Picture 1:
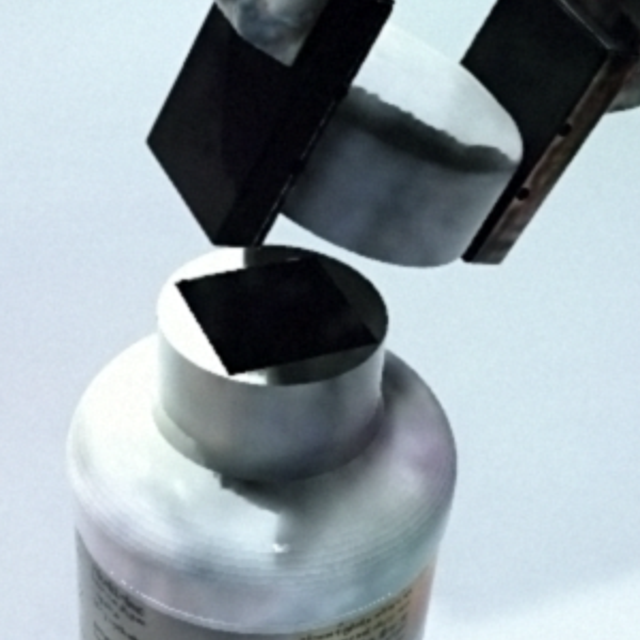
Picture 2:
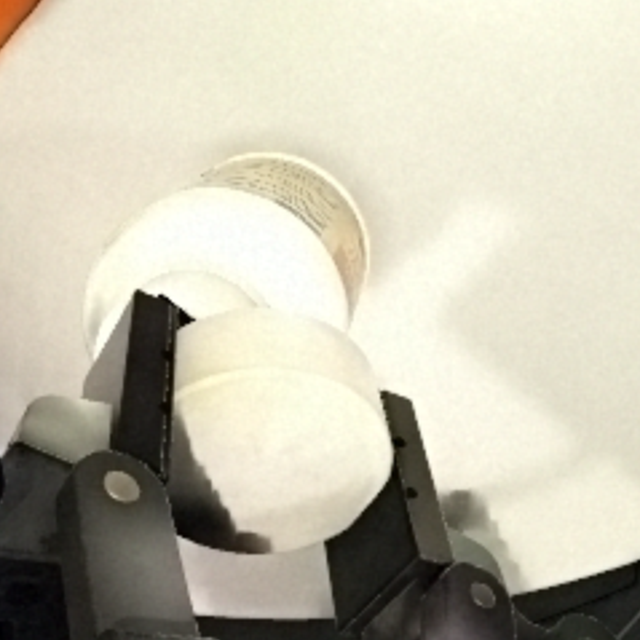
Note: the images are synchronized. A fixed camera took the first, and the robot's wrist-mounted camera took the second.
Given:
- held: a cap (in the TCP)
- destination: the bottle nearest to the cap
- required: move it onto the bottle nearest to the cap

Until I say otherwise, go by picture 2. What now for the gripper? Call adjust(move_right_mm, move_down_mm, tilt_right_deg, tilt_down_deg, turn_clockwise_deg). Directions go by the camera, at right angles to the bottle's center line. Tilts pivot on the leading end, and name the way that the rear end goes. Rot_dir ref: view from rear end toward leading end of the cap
adjust(-17.3, -0.1, -13, -17, 0)
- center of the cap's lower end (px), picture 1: (343, 174)
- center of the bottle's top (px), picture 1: (273, 310)
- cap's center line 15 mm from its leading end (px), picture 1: (394, 83)
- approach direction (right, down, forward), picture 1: [-0.10, 0.76, 0.64]
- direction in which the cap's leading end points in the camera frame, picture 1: [-0.46, 0.72, 0.52]
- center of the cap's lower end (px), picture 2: (256, 406)
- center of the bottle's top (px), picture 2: (175, 370)
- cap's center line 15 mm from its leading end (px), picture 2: (261, 471)
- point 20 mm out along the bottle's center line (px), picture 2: (140, 415)
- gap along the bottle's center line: 13 mm
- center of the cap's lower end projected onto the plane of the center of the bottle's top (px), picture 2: (270, 377)
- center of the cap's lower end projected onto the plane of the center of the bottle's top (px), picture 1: (336, 249)
